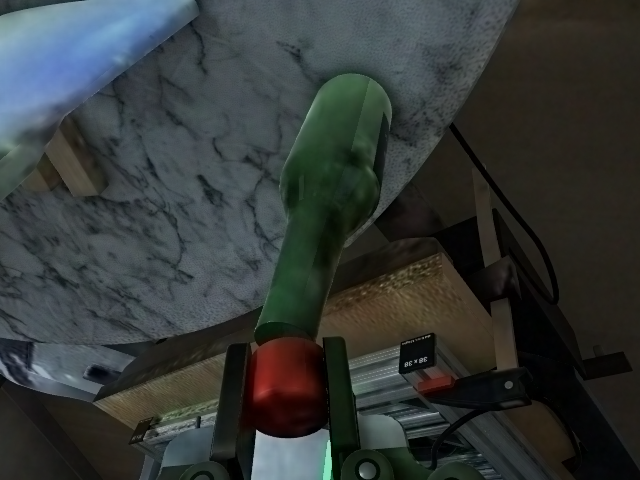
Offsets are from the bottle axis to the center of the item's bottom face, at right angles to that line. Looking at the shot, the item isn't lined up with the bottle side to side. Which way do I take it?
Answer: Left
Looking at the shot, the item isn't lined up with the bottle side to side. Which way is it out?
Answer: Right
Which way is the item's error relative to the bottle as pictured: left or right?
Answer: Right
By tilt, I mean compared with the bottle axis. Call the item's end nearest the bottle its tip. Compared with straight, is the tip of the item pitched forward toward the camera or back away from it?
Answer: The tip is pitched back away from the camera.
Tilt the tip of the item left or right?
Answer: Right
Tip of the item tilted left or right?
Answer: Left
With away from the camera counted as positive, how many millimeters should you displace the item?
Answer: 6 mm
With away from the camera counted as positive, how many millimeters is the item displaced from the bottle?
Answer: -6 mm
